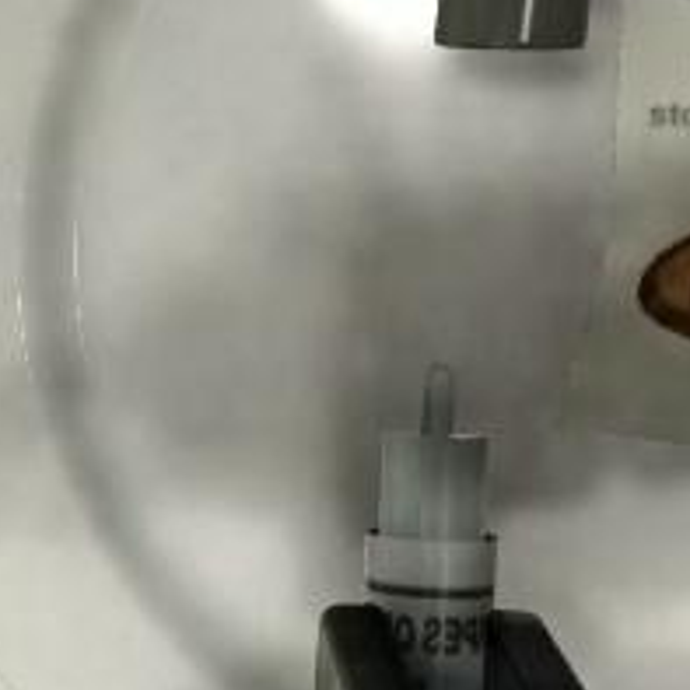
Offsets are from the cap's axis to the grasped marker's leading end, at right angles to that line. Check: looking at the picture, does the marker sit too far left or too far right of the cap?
Too far left

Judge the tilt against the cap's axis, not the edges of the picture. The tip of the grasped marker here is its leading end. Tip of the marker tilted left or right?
Left

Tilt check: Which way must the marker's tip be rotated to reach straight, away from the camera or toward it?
The tip must be rotated 12.7° toward the camera.

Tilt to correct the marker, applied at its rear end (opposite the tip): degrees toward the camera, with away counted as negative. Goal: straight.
-12.7°
